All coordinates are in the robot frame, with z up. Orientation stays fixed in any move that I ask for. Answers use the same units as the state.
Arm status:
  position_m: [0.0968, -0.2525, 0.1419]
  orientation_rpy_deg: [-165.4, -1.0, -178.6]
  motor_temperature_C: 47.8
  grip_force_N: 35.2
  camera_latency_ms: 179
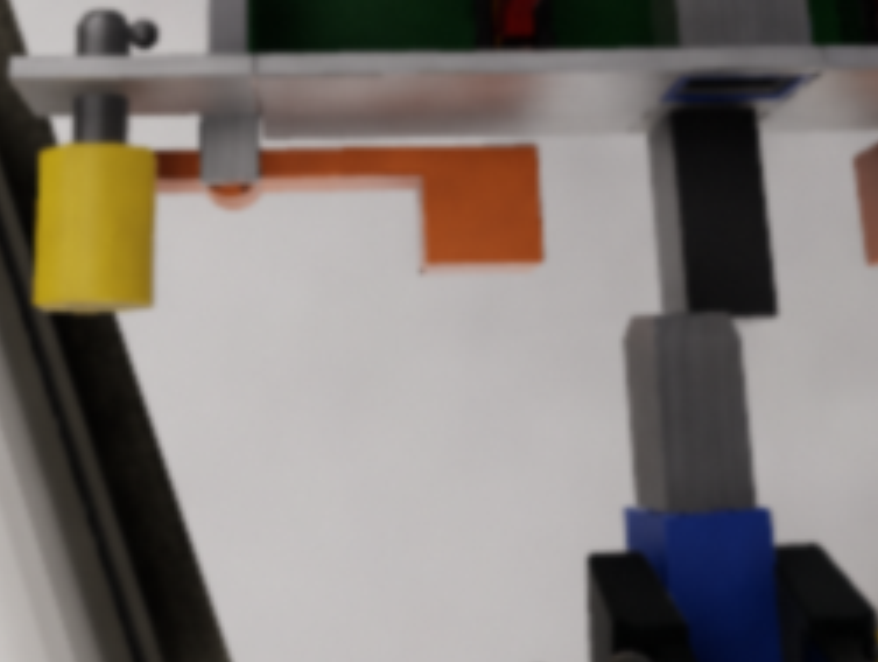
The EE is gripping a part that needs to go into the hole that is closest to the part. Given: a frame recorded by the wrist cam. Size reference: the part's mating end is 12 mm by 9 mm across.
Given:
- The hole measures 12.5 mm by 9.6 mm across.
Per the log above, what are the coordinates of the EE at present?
[0.0968, -0.2525, 0.1419]

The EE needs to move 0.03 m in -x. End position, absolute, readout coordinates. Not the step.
[0.0668, -0.2525, 0.1419]
